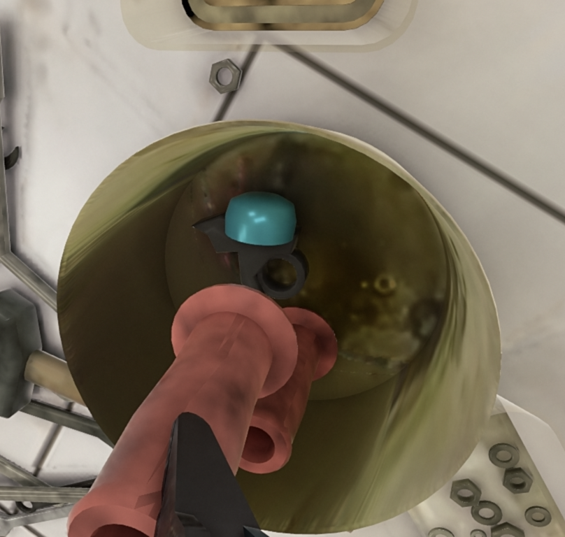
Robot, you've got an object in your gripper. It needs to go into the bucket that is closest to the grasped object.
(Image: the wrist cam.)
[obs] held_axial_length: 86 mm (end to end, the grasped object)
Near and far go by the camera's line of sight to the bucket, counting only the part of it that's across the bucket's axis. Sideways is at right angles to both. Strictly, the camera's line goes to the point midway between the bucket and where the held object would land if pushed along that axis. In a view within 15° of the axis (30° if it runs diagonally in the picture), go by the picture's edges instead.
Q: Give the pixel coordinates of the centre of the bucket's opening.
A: (252, 351)
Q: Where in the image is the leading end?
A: (235, 340)
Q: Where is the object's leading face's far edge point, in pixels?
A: (208, 384)
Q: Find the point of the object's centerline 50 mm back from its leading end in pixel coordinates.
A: (187, 437)
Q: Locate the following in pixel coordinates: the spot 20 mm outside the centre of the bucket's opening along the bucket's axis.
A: (236, 379)
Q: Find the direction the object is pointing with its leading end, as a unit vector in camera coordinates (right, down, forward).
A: [0.26, -0.37, 0.89]
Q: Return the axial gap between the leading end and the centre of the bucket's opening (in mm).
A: 13.7 mm
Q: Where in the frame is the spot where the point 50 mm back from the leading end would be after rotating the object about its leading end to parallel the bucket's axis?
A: (177, 428)
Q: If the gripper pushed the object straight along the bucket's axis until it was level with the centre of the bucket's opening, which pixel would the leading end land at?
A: (246, 323)
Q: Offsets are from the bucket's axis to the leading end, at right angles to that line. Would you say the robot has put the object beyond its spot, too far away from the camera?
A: No
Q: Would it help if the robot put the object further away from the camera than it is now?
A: Yes
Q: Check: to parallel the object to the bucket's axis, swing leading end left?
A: No
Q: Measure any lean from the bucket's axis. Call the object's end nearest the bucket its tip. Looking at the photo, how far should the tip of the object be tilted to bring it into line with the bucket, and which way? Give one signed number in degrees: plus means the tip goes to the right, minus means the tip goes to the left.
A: 4°
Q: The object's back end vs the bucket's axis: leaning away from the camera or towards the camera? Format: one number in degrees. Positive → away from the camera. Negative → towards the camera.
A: 1
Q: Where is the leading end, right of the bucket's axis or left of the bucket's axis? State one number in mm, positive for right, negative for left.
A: -7.0
